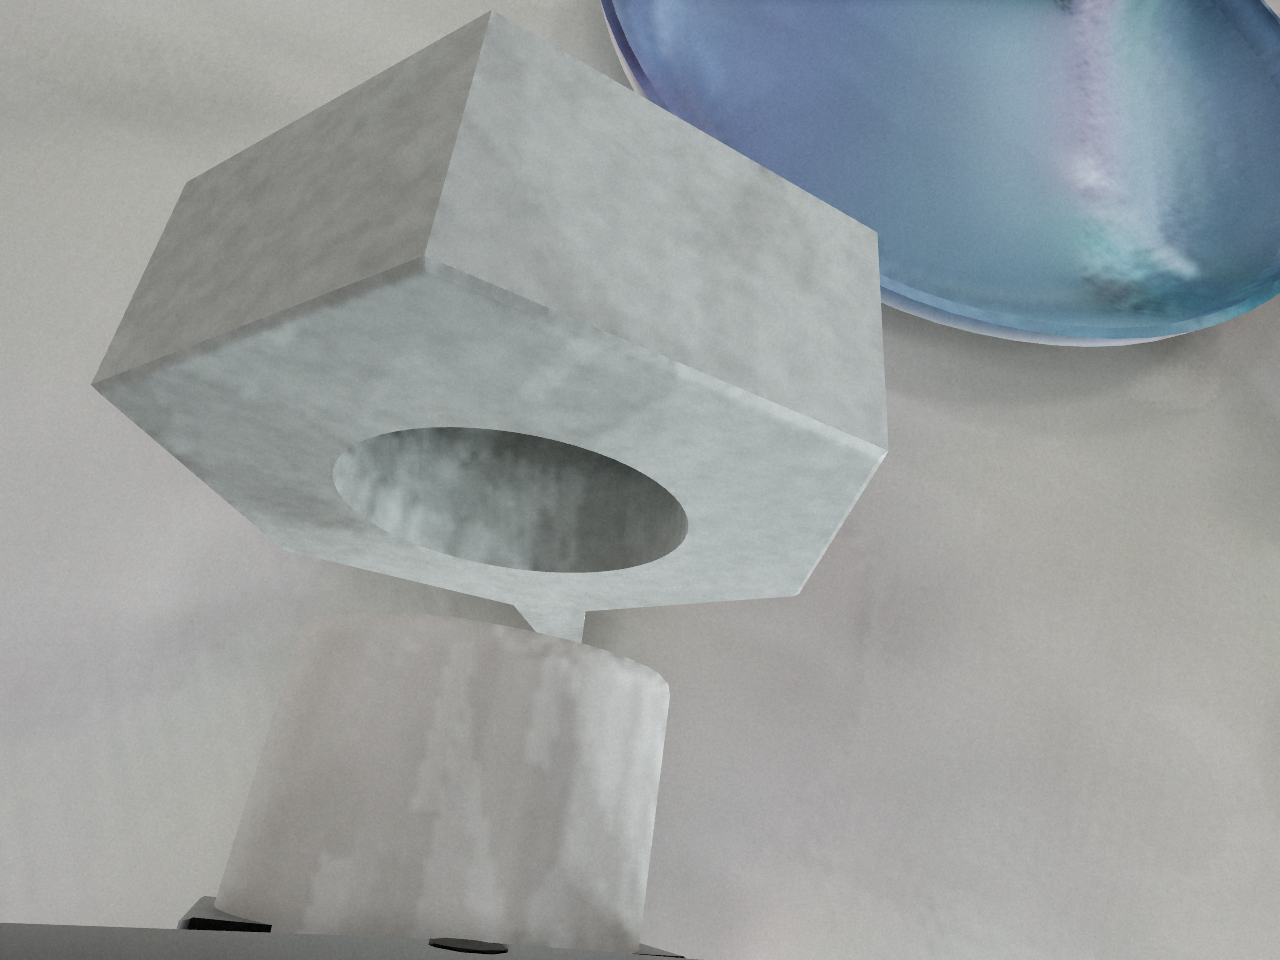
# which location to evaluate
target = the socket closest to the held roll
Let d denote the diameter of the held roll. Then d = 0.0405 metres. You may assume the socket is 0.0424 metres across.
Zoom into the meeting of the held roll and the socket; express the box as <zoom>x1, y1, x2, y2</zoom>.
<zoom>220, 230, 950, 960</zoom>
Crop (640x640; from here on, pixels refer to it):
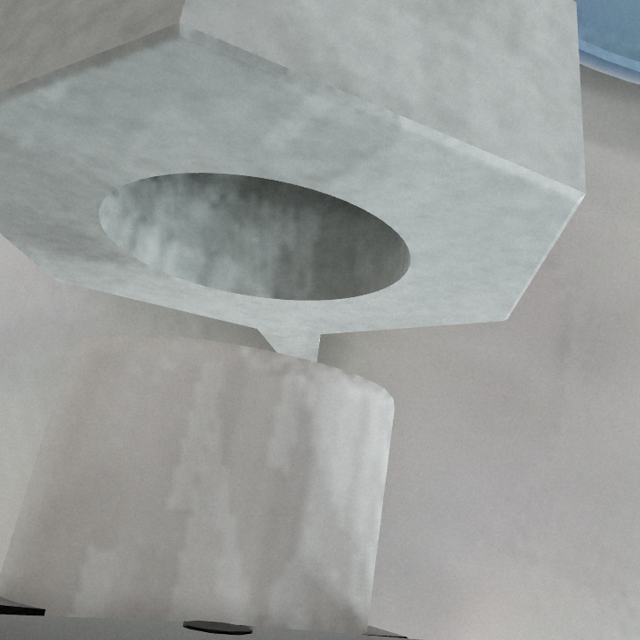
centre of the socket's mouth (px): (258, 249)
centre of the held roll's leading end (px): (239, 371)
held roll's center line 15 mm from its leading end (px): (212, 497)
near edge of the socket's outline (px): (270, 179)
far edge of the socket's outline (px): (250, 295)
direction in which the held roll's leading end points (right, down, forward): [0.14, -0.91, 0.38]
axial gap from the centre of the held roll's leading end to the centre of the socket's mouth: 17 mm
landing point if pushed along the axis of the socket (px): (260, 249)
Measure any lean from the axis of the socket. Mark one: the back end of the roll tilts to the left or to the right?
left
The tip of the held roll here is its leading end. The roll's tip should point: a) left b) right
a
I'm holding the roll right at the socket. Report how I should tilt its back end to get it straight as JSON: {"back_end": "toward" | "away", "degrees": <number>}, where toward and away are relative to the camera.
{"back_end": "toward", "degrees": 3}
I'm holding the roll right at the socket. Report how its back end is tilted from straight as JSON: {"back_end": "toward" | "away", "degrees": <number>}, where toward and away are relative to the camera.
{"back_end": "away", "degrees": 3}
